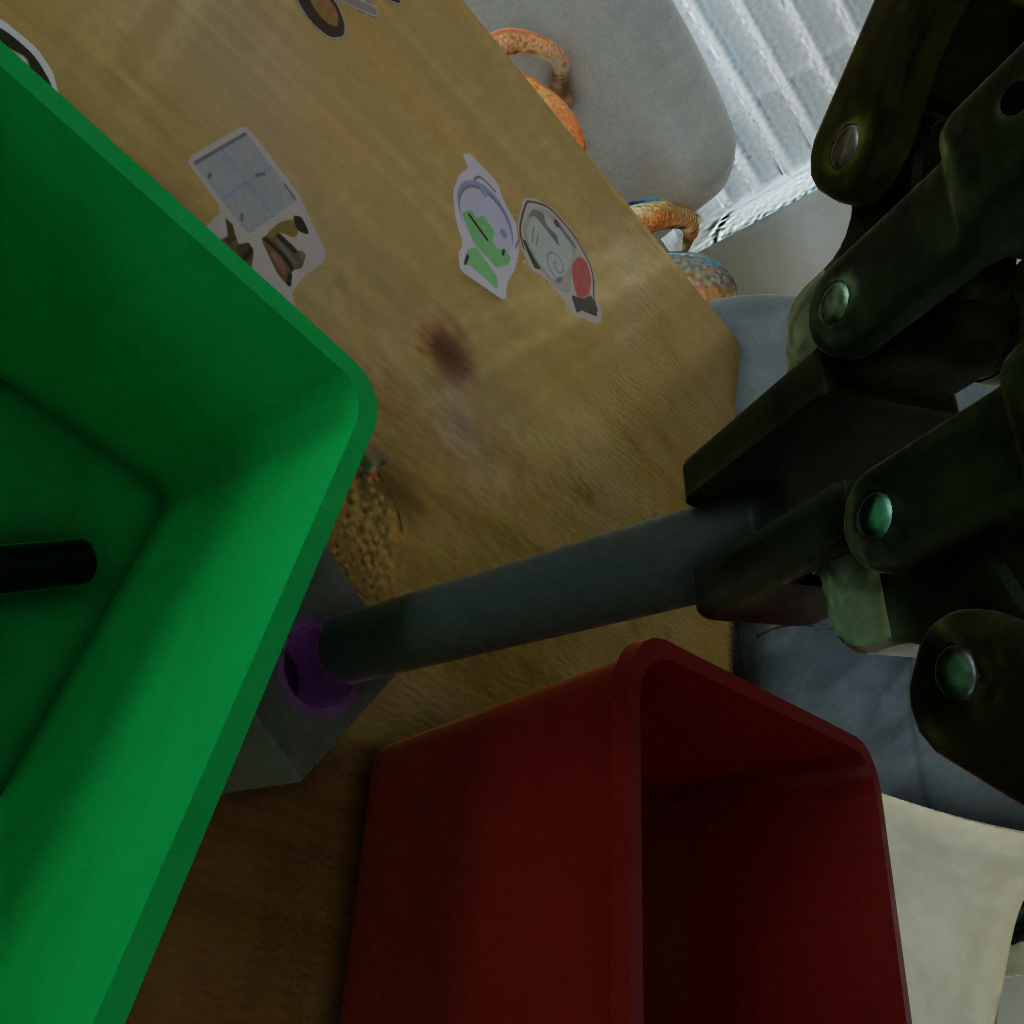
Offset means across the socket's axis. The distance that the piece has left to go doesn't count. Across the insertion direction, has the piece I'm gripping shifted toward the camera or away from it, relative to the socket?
It has shifted away from the camera.
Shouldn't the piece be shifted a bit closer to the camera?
Yes
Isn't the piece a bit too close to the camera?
No
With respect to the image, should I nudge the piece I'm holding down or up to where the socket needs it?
down
